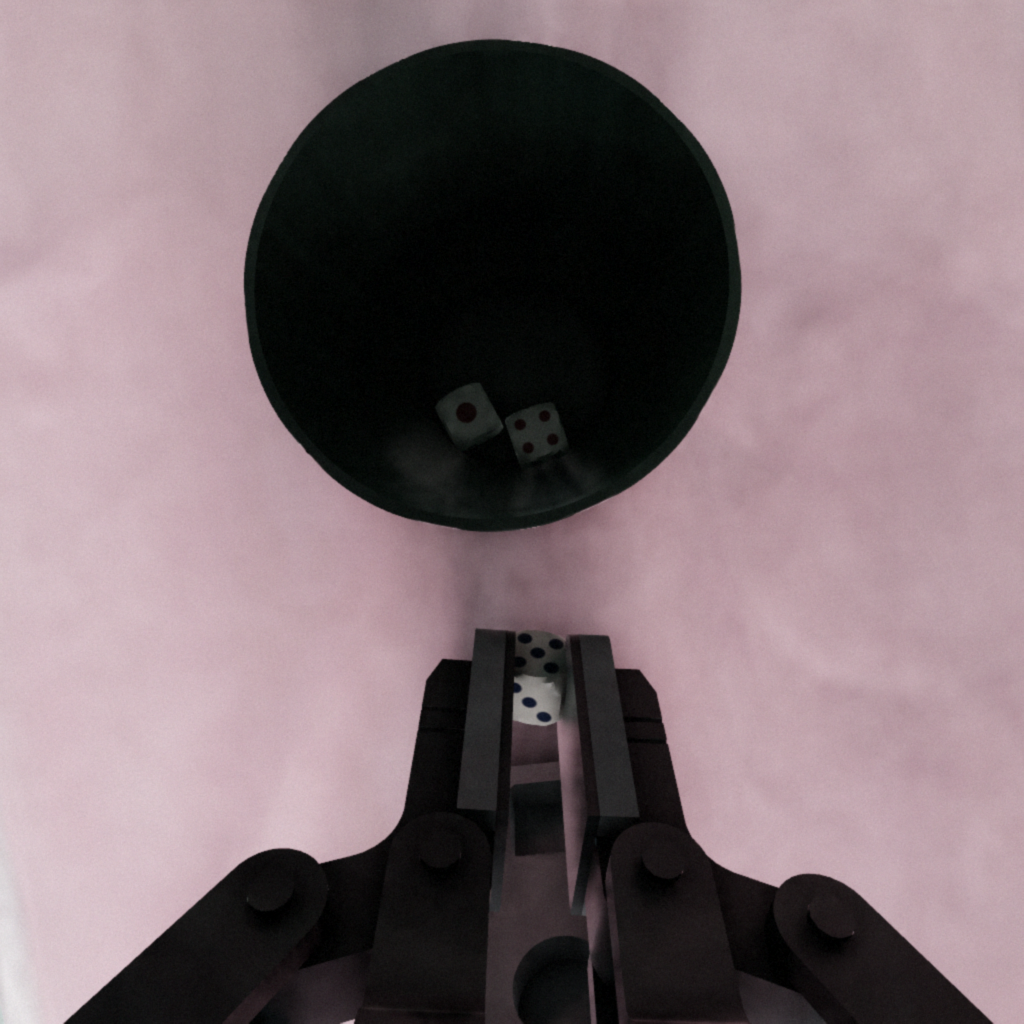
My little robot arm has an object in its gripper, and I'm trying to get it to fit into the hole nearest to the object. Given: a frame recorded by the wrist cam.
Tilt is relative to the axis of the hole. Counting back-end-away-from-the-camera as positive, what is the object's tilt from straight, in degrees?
-5 degrees
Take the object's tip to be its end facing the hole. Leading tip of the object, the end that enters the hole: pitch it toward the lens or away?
Toward the lens
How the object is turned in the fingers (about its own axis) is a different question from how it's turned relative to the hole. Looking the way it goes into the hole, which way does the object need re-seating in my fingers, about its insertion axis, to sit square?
Counterclockwise
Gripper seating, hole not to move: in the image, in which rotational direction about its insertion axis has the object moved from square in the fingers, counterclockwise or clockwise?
Clockwise
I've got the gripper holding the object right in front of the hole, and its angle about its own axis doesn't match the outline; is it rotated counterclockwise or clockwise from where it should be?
It's rotated 12° clockwise from where it should be.
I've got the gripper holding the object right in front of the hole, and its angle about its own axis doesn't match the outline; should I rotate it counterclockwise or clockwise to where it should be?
Rotate it 12° counterclockwise.
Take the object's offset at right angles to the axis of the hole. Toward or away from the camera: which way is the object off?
Toward the camera
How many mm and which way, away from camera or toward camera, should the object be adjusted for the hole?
1.8 mm away from the camera.
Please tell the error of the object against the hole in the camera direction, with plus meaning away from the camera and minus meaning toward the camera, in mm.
-1.8 mm
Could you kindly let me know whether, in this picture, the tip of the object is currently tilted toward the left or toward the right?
The tip is tilted toward the left.
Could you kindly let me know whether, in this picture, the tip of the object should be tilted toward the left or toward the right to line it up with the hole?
The tip should be tilted toward the right.
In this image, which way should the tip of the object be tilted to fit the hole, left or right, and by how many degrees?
Right, 11 degrees
